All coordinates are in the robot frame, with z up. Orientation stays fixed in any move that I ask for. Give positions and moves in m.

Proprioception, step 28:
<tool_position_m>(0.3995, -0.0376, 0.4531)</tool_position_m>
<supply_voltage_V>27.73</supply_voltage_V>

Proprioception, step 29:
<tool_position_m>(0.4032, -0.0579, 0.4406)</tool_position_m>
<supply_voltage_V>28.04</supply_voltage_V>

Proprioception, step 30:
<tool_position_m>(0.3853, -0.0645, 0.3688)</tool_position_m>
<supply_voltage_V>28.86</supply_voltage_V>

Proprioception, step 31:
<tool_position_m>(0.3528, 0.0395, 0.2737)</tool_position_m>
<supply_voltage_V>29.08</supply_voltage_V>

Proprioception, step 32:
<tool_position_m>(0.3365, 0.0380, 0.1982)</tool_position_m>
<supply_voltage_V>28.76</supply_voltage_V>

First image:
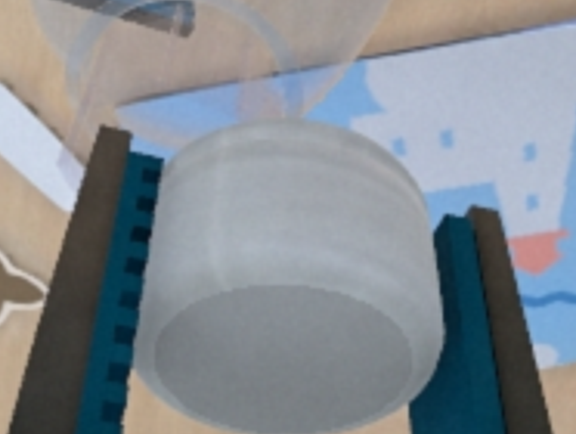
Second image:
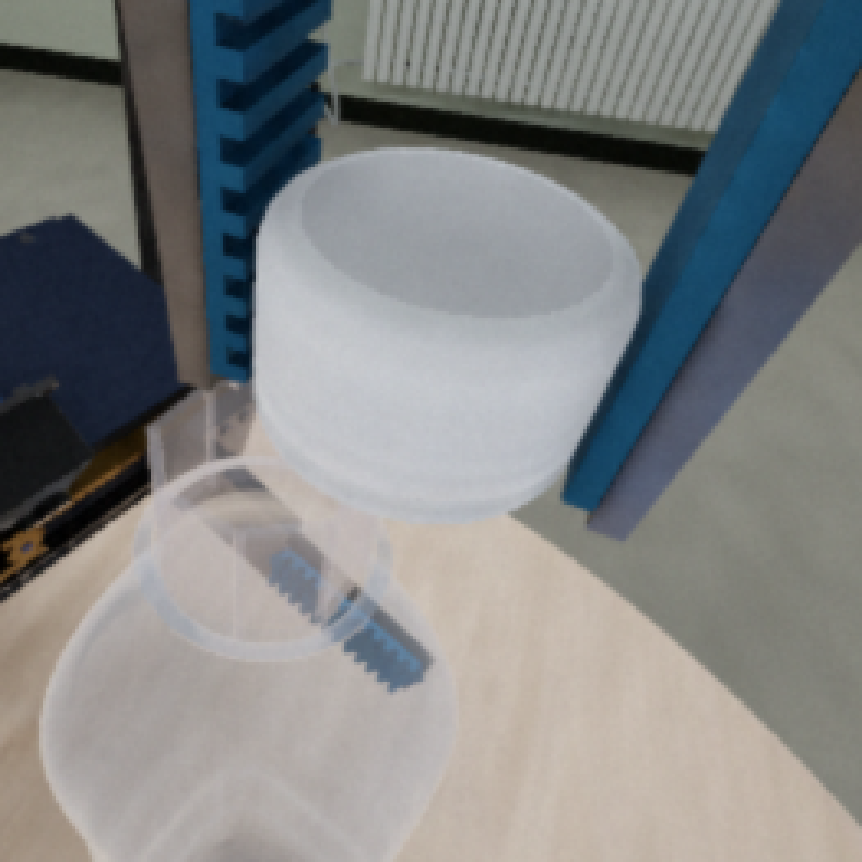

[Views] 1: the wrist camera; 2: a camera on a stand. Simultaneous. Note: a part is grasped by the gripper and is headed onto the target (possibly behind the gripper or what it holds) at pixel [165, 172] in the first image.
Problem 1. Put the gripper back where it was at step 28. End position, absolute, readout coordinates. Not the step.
(0.3995, -0.0376, 0.4531)
